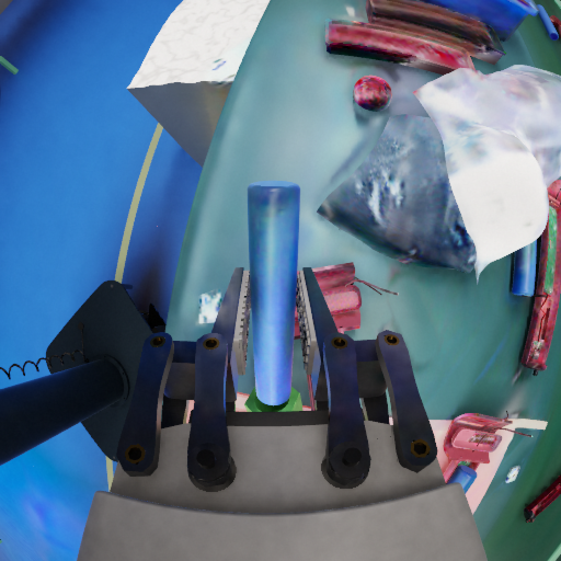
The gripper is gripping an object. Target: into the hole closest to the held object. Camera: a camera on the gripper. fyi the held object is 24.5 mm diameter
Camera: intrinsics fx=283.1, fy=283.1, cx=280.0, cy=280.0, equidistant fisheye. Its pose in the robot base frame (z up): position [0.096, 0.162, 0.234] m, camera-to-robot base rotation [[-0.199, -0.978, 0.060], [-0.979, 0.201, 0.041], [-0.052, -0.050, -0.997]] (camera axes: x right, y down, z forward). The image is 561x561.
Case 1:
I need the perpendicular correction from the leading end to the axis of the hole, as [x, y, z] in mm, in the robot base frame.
[-1.1, 1.8, 2.0]

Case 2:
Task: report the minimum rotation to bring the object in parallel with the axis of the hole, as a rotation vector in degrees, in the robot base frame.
[-5, 0, 8]

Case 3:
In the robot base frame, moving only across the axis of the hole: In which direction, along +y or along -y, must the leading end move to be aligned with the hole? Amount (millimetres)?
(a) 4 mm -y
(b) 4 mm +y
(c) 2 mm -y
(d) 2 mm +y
d

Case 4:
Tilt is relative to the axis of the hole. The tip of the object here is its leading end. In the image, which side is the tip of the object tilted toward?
Left

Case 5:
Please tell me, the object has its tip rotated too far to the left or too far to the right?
Too far to the left.

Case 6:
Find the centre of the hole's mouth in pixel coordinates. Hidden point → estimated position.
[271, 398]

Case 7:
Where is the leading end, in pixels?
[273, 393]

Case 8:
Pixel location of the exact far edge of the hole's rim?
[268, 386]

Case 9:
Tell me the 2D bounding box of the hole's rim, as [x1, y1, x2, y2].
[254, 385, 289, 412]

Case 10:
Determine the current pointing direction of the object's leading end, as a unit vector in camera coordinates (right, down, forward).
[-0.01, 0.88, 0.47]

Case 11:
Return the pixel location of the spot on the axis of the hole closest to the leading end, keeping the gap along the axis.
[271, 396]

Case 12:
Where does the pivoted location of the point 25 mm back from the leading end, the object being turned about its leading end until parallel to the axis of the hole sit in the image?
[267, 370]

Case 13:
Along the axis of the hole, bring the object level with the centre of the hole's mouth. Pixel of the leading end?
[274, 396]

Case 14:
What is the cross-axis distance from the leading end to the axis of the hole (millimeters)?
3
